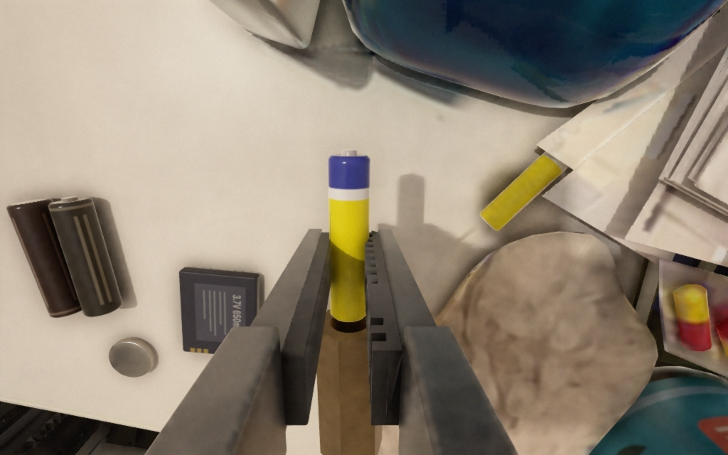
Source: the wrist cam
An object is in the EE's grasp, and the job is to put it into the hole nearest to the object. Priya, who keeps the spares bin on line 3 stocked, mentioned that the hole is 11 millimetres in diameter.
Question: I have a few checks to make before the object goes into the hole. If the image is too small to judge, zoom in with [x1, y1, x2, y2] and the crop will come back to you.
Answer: [220, 170, 440, 390]
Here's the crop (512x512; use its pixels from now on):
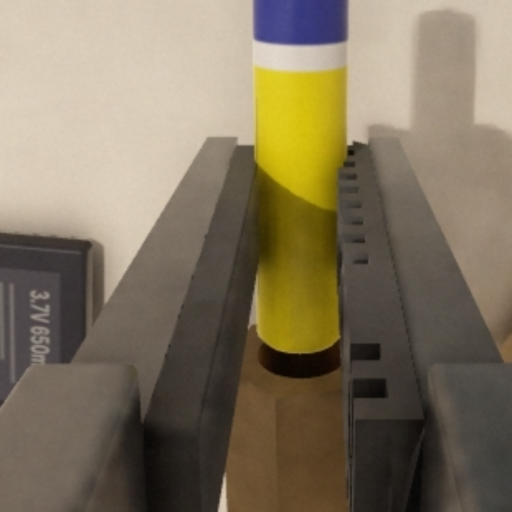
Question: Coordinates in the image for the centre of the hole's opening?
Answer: [302, 353]
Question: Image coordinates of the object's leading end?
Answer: [300, 335]
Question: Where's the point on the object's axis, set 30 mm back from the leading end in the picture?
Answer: [300, 86]
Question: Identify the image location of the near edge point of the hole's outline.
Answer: [303, 378]
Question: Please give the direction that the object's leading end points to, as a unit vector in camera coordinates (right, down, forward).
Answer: [-0.01, 0.97, 0.26]
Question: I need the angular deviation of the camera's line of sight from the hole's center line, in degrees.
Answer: 59°
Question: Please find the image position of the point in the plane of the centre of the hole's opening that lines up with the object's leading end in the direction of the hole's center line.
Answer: [301, 362]
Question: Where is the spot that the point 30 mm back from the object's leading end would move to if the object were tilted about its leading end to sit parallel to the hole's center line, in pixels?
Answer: [296, 88]
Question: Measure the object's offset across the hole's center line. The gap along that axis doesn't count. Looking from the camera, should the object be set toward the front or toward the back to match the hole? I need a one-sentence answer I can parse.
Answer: It should be set toward the back.
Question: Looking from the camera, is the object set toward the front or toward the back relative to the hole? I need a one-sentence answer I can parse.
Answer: It is set toward the front.
